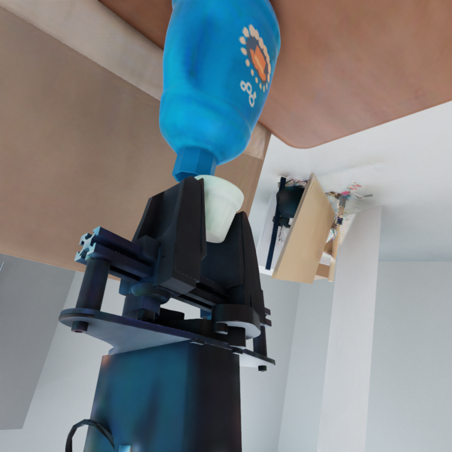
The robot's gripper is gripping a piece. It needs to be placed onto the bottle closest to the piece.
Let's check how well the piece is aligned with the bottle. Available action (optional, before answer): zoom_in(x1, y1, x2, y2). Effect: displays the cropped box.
zoom_in(70, 100, 260, 290)
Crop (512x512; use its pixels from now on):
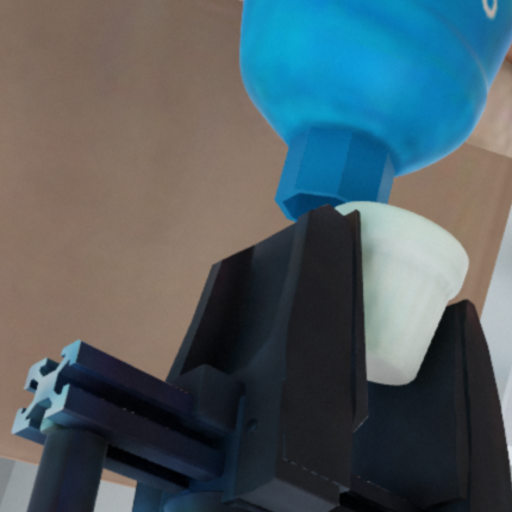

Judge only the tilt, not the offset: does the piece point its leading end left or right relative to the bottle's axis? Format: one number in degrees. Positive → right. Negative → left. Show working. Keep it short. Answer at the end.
Leading end at x=399, y=239
10 mm back along its center line: x=381, y=289
If it were straight, that would be at x=387, y=292
The difference has a component of 6.5 px left
At about 5.85 px/mm, that's 6.5 / 5.85 = 1.1 mm
Its rear end leans asin(1.1 / 10) = 6° that way, so its leading end points right
Final answer: 6

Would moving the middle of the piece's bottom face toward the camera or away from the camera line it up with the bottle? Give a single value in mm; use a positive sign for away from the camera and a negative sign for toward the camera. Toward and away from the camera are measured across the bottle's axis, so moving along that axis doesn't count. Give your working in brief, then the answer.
Leading end at x=399, y=239, bottle at x=328, y=215
Gap along the axis ≈ 5.7 mm
Pushed straight on, it lands at x=406, y=209
Its miss has a component of 25.3 px toward the camera
Scale that way ≈ 2.19 px/mm
Offset = 25.3 / 2.19 = 11.6 mm
Final answer: 11.6

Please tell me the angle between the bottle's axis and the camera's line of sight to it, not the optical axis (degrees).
68°
